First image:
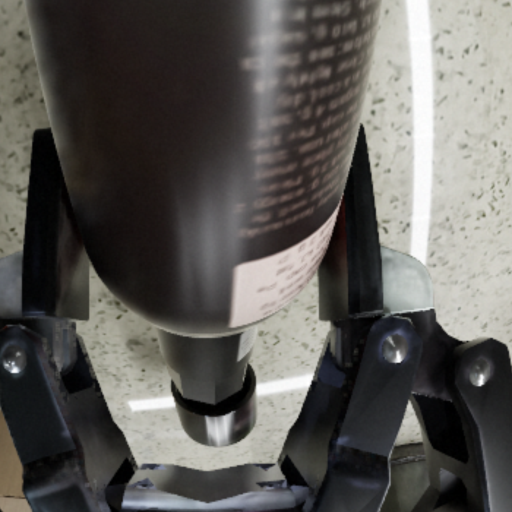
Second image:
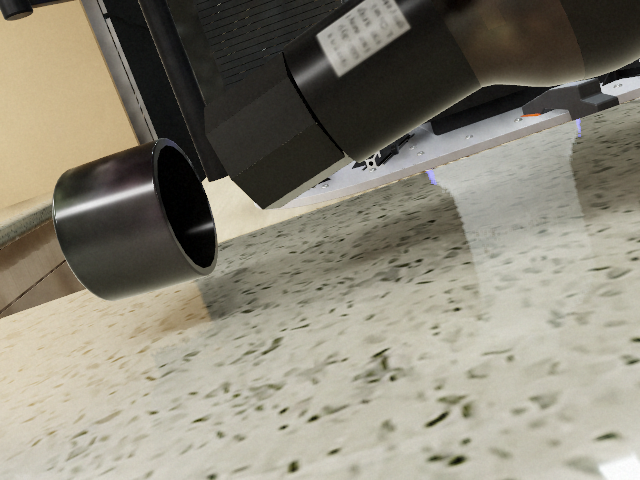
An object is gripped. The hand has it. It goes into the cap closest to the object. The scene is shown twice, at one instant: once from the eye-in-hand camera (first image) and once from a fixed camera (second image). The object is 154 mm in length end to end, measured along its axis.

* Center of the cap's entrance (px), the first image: [213, 381]
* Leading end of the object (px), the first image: [208, 367]
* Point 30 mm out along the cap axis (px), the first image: [205, 326]
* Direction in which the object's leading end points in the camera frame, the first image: [0.02, 0.69, 0.73]
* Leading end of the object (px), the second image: [242, 159]
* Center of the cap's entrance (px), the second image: [187, 206]
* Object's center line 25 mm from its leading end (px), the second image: [333, 97]
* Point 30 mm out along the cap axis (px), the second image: [310, 169]
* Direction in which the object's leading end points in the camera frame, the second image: [-0.82, 0.50, 0.28]
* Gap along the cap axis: 16.0 mm
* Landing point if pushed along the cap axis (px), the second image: [178, 179]
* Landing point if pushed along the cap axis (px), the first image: [212, 394]
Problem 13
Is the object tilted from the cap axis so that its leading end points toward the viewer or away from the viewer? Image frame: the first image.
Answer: Away
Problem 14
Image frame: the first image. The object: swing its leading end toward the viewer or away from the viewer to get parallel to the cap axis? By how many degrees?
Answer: 17° toward
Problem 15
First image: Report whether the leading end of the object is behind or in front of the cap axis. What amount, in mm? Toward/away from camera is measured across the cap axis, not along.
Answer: 6.5 mm in front
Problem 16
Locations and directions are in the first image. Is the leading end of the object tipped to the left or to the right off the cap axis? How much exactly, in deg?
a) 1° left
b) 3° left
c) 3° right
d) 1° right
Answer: b
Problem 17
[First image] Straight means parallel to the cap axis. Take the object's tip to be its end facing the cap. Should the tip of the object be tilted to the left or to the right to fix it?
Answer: The tip should be tilted to the right.
